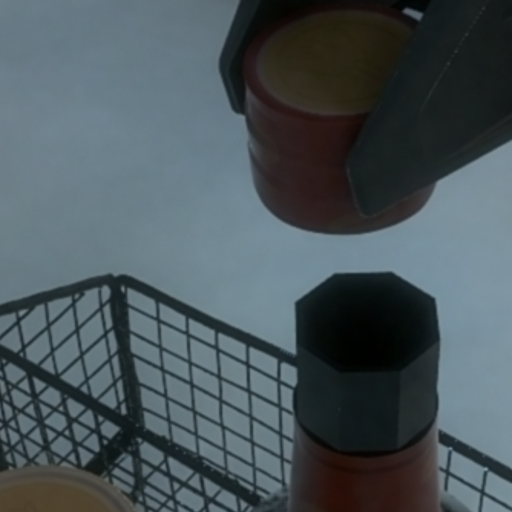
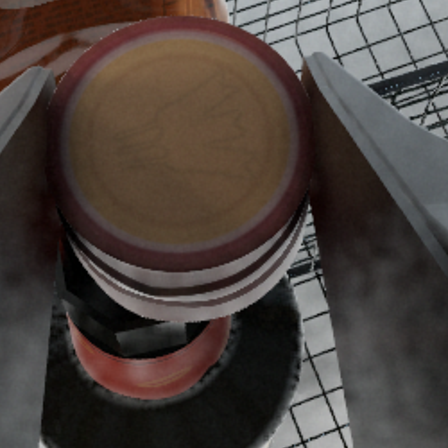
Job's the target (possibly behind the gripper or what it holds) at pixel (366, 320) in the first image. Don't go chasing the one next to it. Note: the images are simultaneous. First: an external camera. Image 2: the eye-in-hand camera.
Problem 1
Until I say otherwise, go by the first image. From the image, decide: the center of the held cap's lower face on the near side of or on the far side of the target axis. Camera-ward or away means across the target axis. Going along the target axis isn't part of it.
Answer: Far side
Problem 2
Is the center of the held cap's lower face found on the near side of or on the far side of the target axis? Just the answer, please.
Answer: Far side
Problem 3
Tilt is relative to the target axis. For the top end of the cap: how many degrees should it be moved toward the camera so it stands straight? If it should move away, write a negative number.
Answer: -2°
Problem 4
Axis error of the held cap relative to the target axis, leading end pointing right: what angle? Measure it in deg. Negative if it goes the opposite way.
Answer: 1
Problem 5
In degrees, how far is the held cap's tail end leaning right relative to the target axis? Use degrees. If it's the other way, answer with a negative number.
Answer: -1
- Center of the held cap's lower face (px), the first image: (345, 177)
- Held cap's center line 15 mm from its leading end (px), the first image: (343, 107)
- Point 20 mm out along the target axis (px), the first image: (367, 235)
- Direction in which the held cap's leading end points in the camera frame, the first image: [0.08, 0.68, 0.73]
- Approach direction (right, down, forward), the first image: [0.06, 0.70, 0.71]
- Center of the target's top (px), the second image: (134, 244)
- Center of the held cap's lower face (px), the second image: (187, 205)
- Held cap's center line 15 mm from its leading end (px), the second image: (182, 165)
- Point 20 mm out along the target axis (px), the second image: (125, 206)
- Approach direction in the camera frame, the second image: [-0.03, 0.38, 0.92]
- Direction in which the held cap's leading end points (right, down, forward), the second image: [-0.01, 0.42, 0.91]
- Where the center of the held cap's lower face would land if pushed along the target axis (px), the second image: (191, 255)
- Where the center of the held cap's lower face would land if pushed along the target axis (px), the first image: (345, 289)
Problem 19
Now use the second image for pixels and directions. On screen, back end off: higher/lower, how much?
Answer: Higher, 2°
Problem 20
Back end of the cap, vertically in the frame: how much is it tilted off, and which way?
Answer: 2°, up
